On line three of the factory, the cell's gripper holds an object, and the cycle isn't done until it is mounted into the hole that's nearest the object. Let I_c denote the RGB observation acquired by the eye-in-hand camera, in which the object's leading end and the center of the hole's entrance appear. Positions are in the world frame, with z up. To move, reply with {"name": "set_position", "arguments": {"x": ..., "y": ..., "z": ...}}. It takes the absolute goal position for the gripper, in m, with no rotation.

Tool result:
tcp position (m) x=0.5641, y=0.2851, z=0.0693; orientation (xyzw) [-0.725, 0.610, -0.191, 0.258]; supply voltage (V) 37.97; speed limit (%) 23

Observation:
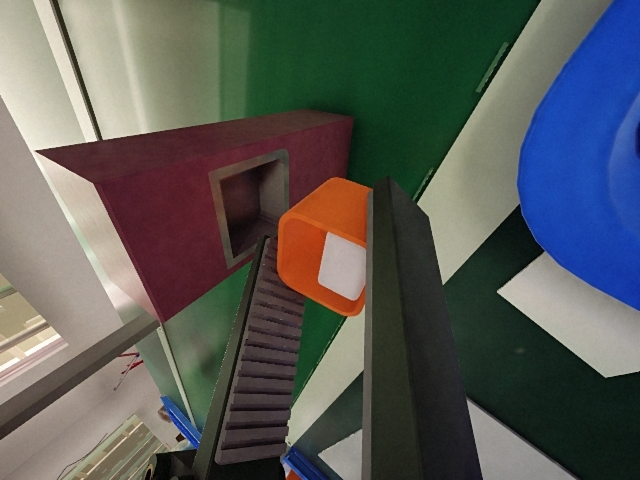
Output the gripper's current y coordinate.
0.2851 m
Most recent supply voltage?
37.97 V
